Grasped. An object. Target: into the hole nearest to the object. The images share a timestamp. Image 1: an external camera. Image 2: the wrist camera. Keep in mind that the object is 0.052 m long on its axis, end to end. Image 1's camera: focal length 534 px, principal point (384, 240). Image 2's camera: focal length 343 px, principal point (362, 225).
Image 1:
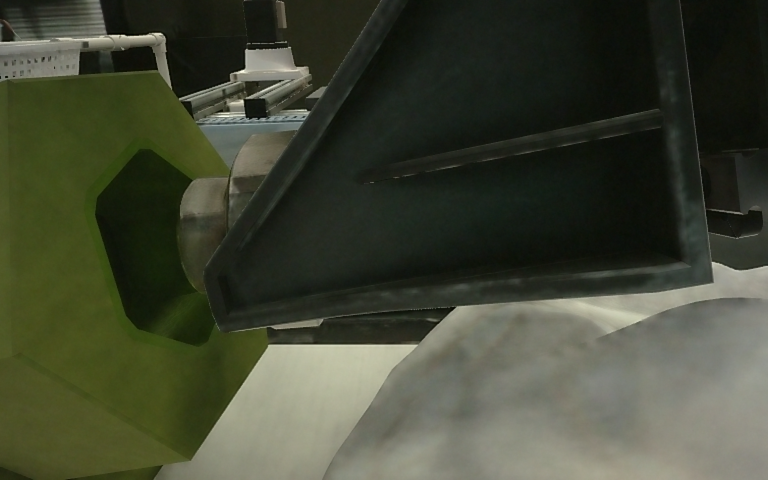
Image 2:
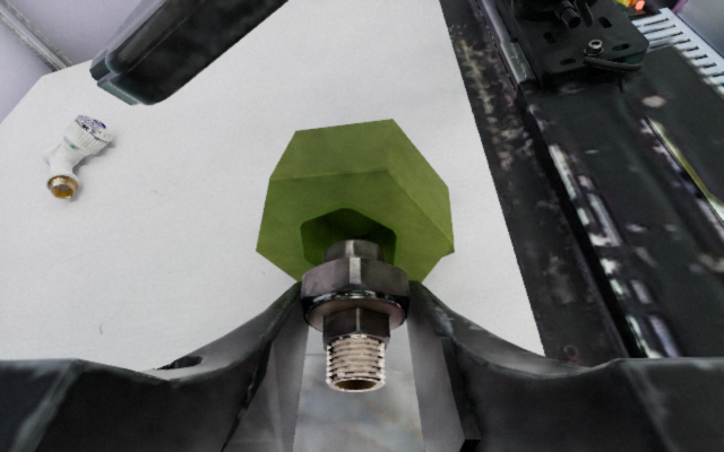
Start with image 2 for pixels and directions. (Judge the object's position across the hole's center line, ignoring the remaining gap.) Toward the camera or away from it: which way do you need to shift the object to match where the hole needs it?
Away
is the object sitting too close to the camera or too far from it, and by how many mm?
too close to the camera, 1.0 mm
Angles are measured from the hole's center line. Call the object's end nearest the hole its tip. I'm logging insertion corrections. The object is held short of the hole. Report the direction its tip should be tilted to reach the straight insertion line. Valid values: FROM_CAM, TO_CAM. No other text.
FROM_CAM
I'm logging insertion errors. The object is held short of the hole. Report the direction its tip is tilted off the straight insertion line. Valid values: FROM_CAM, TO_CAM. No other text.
TO_CAM
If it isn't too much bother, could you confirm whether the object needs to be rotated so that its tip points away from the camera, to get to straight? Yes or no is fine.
Yes
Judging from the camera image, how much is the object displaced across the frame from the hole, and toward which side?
3.7 mm toward the right
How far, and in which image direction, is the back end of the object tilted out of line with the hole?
9° to the right
